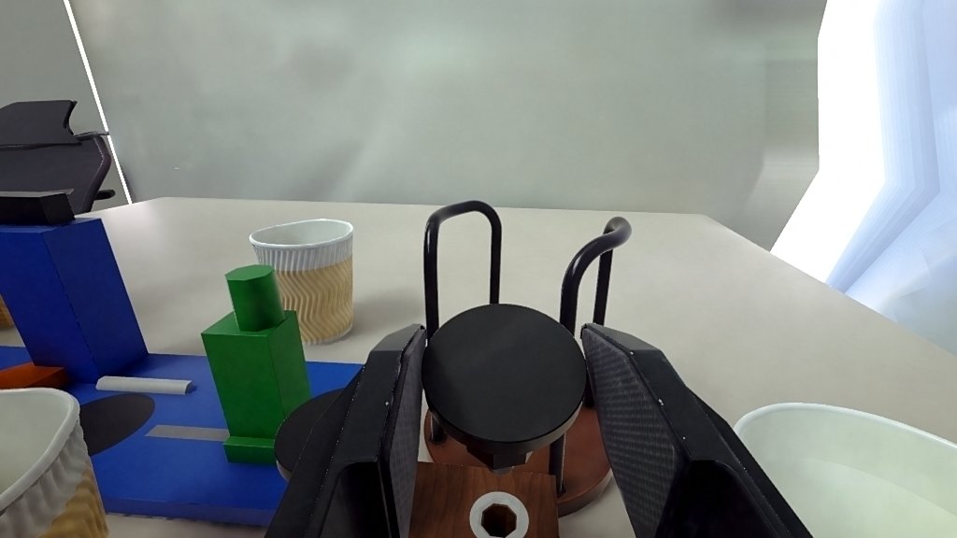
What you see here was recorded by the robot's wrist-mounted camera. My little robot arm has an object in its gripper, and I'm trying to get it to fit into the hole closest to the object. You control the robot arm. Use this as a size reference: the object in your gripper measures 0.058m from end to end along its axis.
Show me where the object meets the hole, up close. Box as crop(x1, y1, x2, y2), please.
crop(400, 308, 630, 538)
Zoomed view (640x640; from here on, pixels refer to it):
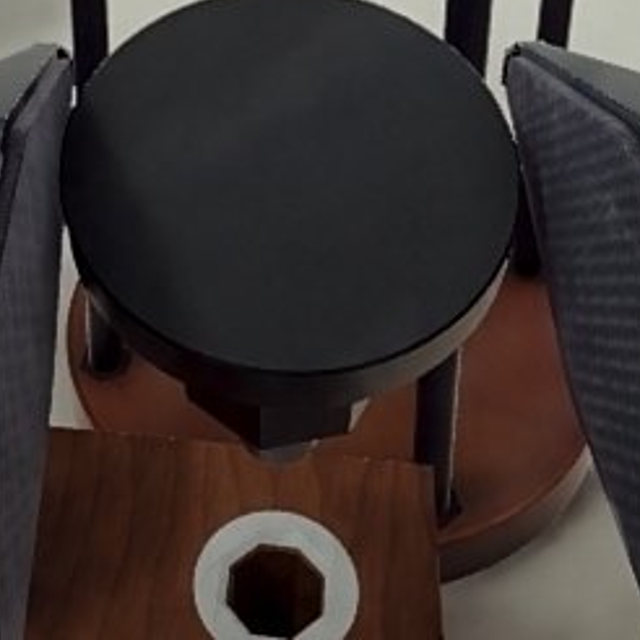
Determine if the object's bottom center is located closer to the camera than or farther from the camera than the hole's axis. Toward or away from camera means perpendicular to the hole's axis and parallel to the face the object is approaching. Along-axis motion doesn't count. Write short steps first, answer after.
Bottom at [277, 435], hole at [275, 584]
Gap along the axis ≈ 17.4 mm
Pushed straight in, it lands at [275, 538]
Its miss has a component of 45.4 px farther from the camera
Scale that way ≈ 7.41 px/mm
Offset = 45.4 / 7.41 = 6.1 mm
Answer: Farther
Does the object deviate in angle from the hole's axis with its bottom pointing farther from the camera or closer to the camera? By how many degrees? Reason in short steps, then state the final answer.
If it were straight, the object would be seen about 43° from end-on
It's seen about 23° from end-on
Its back end leans 43 - 23 = 20° closer to the camera, so its bottom points farther from the camera
Answer: Farther, 20 degrees
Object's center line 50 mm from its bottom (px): [286, 201]
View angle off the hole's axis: 37 degrees
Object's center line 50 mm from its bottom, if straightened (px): [286, 78]
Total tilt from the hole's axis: 20 degrees
